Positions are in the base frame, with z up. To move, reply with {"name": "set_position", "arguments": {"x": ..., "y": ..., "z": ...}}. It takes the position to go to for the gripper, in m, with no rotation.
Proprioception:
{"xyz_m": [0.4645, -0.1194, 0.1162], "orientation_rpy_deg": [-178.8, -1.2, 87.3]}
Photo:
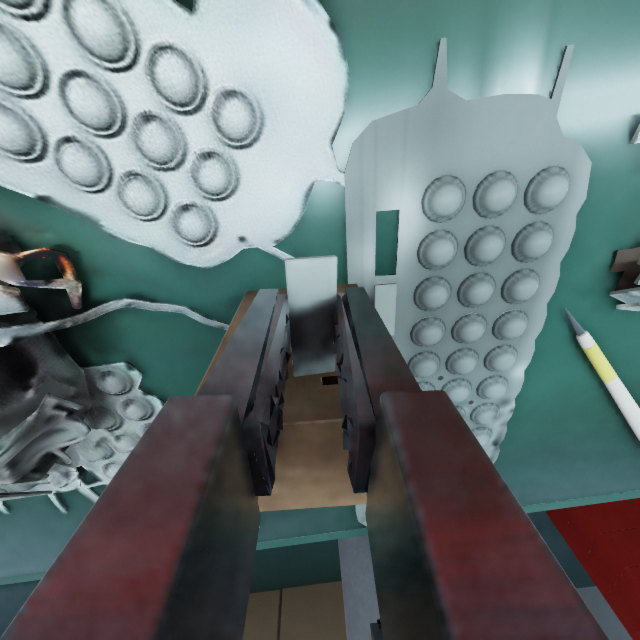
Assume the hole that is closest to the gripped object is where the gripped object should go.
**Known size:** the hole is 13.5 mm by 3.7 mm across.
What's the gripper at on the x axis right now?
0.4645
